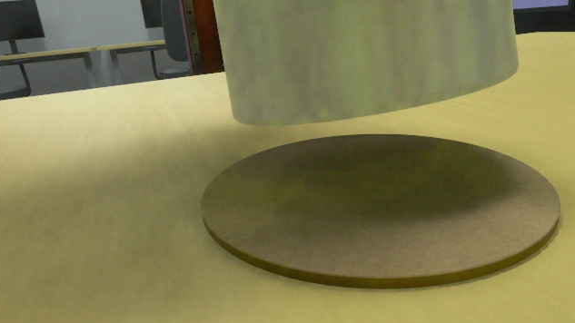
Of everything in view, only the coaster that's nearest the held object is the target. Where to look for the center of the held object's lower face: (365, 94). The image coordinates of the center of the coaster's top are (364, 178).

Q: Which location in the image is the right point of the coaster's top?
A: (546, 176)
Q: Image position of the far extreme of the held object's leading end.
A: (365, 81)
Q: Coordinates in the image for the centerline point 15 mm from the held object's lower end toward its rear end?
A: (358, 46)
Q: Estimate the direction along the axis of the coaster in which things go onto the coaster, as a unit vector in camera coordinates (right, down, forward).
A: [0.09, 0.94, 0.33]
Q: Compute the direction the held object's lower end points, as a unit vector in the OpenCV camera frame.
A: [0.19, 0.95, 0.25]
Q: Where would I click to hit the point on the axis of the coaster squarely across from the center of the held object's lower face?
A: (363, 103)
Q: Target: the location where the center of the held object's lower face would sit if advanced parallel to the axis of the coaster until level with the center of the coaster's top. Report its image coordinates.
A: (366, 161)
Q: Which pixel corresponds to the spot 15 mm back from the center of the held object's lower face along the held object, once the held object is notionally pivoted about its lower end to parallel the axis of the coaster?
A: (364, 46)
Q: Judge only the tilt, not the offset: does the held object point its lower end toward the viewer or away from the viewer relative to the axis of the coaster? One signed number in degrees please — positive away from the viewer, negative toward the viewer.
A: -3
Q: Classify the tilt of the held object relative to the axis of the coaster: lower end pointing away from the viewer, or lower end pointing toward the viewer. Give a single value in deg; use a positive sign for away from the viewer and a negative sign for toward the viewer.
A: -3
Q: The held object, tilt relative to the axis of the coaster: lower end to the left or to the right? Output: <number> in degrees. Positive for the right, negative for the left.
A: 7
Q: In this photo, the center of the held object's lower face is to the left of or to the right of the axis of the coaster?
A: right
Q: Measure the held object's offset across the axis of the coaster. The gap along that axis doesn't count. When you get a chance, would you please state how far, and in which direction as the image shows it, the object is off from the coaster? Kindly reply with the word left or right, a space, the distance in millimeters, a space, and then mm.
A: right 1 mm
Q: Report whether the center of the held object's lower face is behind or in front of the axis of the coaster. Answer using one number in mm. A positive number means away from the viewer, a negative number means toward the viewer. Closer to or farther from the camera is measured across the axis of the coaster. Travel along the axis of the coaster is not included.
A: 15
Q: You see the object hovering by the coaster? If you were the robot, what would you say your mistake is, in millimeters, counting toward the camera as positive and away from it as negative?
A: -15 mm
